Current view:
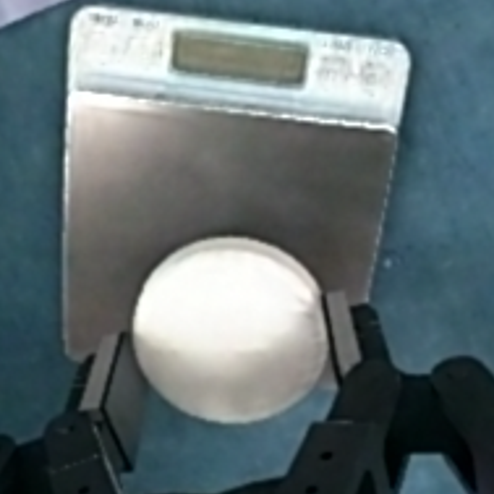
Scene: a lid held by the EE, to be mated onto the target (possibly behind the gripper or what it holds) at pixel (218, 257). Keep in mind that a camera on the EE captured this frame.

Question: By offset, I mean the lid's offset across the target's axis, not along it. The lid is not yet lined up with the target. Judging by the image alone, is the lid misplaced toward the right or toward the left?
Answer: Toward the right
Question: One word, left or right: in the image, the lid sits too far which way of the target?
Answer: right
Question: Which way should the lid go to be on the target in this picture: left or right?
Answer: left
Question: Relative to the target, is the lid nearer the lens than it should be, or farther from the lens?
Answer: Farther
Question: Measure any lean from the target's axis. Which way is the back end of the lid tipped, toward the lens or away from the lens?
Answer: Toward the lens
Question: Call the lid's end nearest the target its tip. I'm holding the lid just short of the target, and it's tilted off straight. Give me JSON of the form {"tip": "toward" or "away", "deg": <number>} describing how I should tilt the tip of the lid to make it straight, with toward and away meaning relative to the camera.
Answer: {"tip": "toward", "deg": 9}
